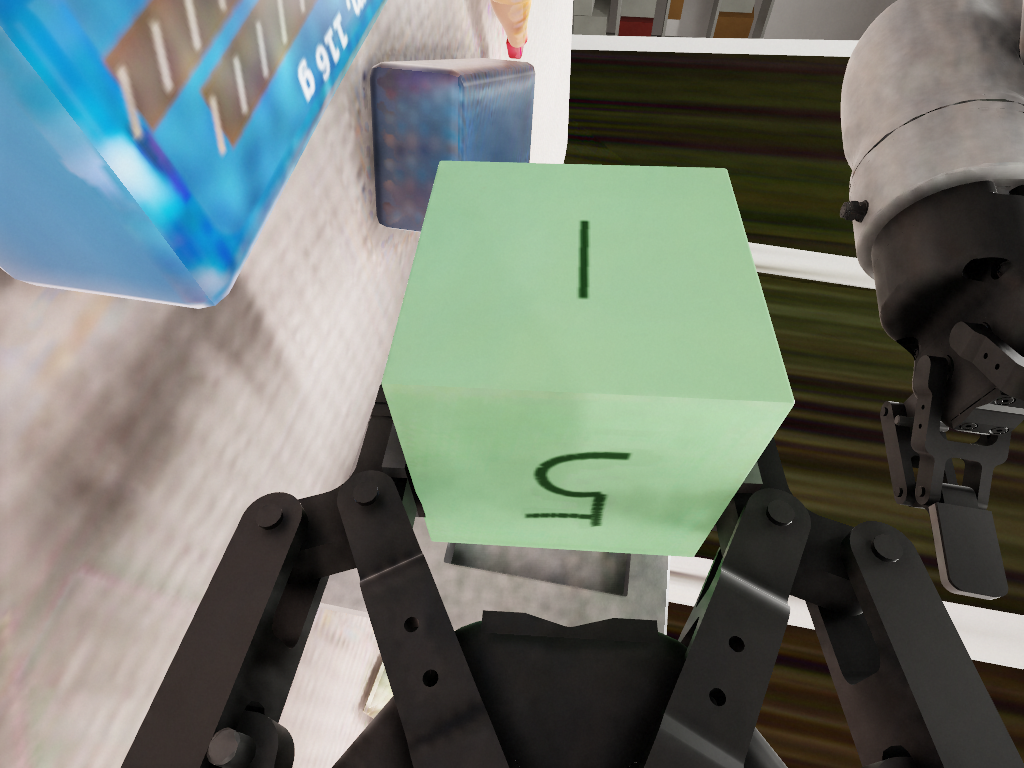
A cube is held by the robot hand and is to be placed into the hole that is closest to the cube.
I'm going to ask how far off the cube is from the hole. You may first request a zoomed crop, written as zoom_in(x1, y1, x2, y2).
zoom_in(310, 150, 870, 710)
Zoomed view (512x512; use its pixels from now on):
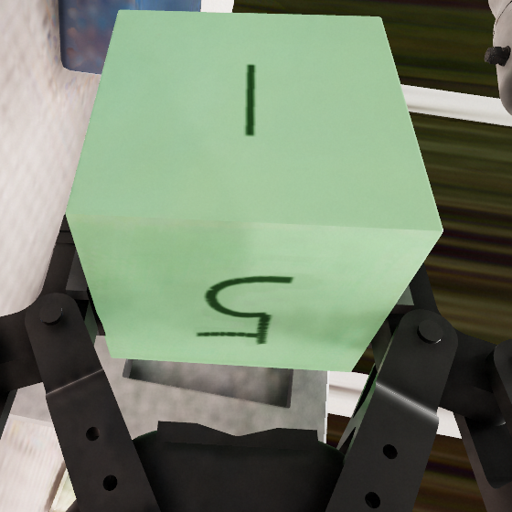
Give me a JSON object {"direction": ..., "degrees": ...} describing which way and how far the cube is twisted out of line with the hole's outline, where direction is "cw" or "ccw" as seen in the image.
{"direction": "ccw", "degrees": 7}
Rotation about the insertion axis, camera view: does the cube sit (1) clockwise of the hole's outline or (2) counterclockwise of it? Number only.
2
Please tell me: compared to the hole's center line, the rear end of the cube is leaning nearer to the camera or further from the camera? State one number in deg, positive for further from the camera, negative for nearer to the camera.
8
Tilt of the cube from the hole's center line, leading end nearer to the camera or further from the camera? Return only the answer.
nearer
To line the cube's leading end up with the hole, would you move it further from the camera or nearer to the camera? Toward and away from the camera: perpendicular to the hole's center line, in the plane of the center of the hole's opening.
further
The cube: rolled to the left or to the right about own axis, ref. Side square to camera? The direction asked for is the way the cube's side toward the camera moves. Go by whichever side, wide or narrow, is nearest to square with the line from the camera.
right
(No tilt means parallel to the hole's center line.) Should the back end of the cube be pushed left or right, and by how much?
Left, 2°
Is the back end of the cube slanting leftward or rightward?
It slants rightward.
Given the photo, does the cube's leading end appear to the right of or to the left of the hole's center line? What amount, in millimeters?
4.6 mm right
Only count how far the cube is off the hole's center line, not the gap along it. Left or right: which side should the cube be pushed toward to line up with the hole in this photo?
left
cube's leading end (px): [230, 263]
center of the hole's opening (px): [217, 311]
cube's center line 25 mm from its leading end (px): [236, 217]
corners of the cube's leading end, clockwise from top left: [139, 180], [326, 188], [351, 373], [110, 358]
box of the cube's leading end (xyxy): [110, 180, 351, 373]
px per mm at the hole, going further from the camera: 2.2
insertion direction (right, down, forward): [0.05, 0.50, 0.86]
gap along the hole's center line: 65.8 mm
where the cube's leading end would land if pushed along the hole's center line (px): [227, 326]
